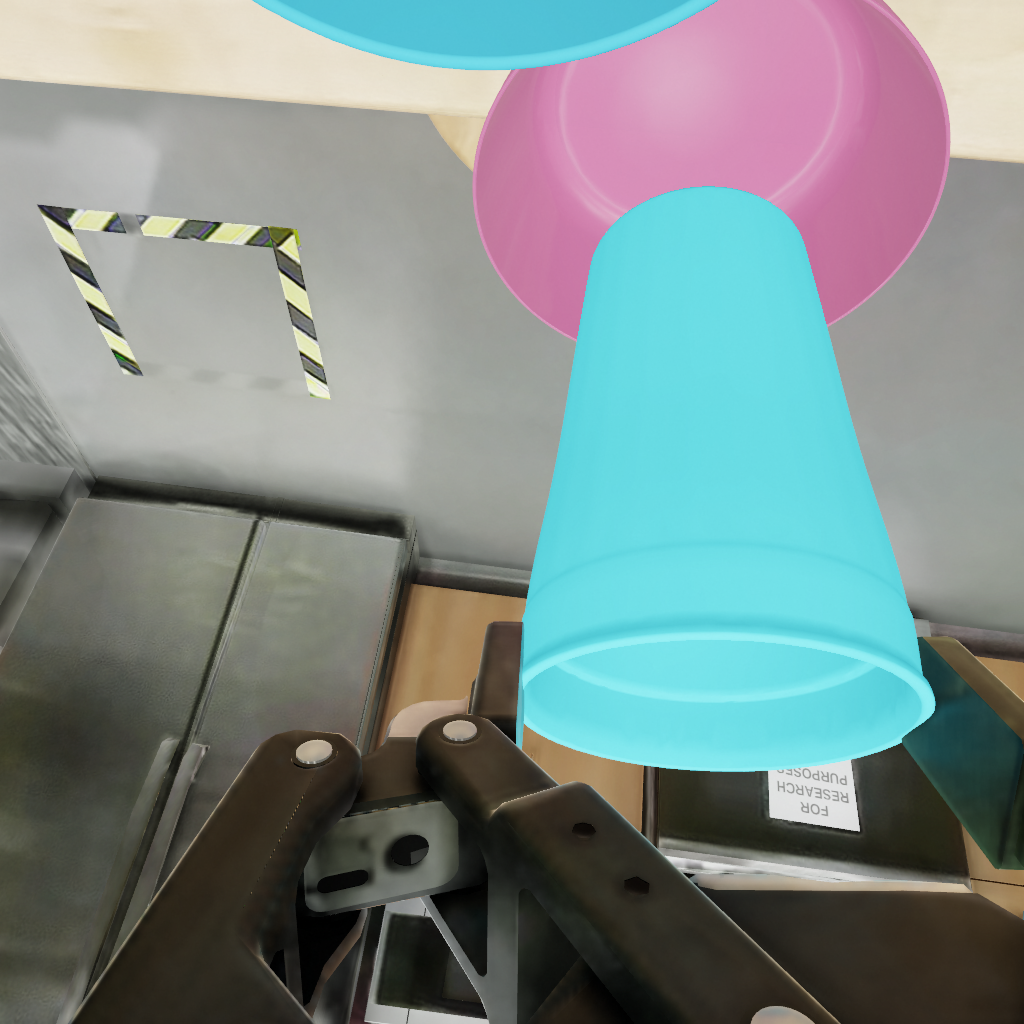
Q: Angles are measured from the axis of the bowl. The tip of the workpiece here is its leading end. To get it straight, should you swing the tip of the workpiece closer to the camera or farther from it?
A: farther
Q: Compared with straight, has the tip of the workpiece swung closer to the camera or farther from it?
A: closer
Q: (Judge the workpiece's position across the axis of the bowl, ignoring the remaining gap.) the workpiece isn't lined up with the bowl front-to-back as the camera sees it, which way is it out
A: back, away from the camera
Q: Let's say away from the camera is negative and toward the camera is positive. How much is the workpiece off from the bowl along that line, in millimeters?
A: -5.2 mm
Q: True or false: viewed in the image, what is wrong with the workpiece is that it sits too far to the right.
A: False
